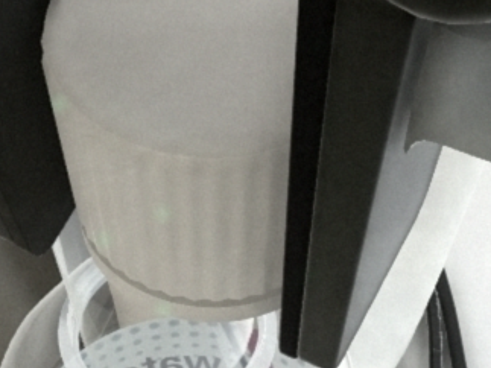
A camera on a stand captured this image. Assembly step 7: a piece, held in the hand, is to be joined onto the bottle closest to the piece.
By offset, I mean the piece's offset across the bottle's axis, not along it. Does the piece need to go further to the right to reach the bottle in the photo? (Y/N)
N
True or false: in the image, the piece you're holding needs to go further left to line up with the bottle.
True
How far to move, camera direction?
1.2 mm away from the camera.
